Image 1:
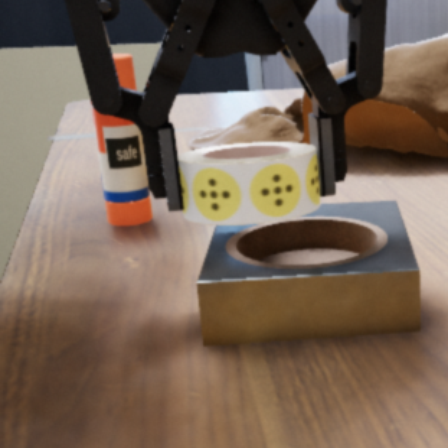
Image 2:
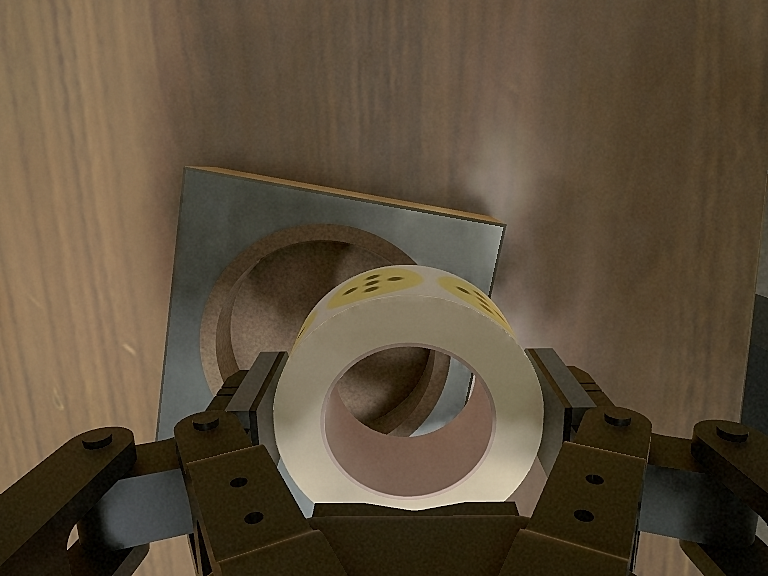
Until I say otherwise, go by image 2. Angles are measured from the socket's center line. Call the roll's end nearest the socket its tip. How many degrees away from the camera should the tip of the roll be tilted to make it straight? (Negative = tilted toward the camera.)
4.6°
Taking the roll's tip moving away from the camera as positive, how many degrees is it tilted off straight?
-4.6°
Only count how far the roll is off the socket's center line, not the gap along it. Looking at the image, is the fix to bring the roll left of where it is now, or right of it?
The fix is to bring it left.
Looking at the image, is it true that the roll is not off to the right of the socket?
No
